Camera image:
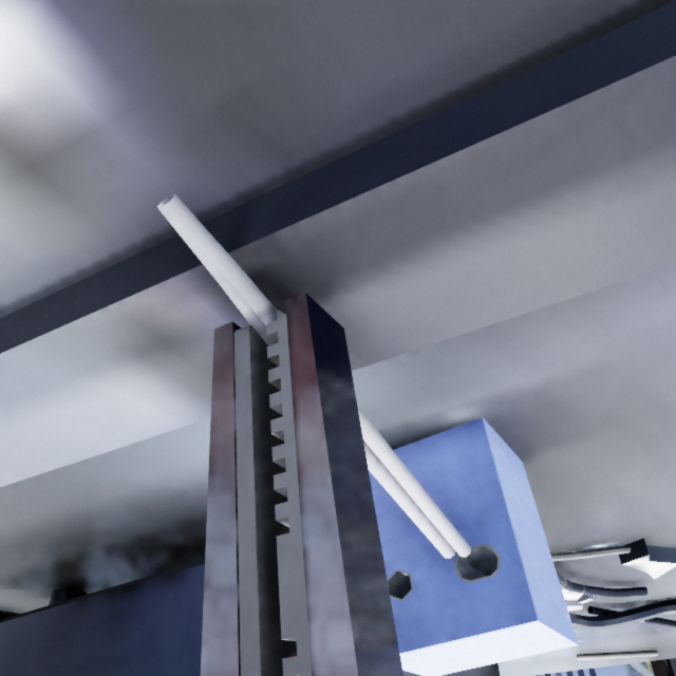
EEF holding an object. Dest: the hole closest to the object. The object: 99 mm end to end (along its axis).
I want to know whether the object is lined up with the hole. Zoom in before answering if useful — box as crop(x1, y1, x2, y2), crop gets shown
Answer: crop(350, 460, 520, 630)
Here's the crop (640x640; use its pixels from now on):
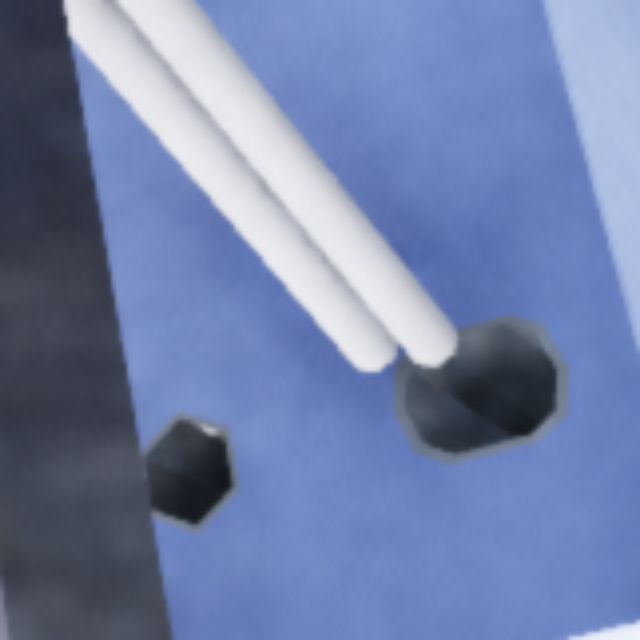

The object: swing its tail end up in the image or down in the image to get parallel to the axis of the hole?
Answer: down

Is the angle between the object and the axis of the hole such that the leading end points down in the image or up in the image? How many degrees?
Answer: down, 14°

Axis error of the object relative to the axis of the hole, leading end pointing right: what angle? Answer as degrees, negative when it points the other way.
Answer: 1

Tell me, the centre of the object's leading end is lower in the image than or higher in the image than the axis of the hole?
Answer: higher

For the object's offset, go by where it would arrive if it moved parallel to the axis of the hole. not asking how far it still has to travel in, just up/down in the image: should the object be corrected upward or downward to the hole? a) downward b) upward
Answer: a

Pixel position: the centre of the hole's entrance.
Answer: (479, 389)

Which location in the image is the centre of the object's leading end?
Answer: (407, 349)

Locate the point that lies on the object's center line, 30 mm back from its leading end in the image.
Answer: (174, 66)

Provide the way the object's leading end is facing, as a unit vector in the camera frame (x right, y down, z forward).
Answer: [0.50, 0.67, 0.55]

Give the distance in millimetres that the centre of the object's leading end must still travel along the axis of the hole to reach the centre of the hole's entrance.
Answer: 7.7 mm

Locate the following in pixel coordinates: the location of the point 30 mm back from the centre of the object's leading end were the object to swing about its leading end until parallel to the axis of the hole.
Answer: (179, 199)

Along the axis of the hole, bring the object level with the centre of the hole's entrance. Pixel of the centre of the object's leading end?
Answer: (455, 380)

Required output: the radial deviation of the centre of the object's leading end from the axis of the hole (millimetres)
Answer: 1.6 mm
